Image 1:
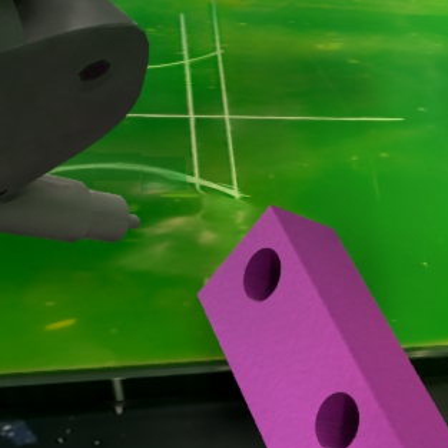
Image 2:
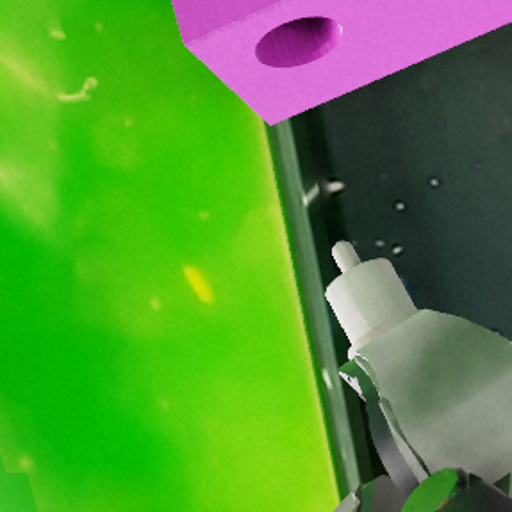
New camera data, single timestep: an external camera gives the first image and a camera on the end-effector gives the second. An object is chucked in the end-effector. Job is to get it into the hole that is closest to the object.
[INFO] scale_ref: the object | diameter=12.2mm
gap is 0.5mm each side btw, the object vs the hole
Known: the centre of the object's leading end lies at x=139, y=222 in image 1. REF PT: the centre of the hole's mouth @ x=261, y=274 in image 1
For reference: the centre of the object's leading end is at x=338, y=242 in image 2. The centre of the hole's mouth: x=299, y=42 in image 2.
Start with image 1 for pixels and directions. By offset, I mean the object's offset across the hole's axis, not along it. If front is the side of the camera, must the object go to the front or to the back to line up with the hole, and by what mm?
To the front, 1.9 mm.

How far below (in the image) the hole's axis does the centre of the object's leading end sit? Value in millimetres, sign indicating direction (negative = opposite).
-2.7

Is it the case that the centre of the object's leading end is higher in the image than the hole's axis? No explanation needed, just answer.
yes

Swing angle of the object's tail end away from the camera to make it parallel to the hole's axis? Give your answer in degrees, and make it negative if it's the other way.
7

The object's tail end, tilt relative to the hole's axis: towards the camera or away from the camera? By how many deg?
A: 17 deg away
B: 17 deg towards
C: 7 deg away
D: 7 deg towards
D

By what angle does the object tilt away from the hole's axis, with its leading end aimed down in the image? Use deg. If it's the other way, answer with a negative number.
-7

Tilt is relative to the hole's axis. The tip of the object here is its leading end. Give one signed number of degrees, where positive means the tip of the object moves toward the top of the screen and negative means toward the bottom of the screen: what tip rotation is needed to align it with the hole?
-7
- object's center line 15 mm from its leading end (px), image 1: x=73, y=211
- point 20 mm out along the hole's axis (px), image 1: x=189, y=252
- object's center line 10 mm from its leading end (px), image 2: x=370, y=303
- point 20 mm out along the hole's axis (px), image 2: x=337, y=161
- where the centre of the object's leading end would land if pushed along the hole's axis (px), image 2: x=277, y=47
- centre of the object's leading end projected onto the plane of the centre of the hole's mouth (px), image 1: x=260, y=262
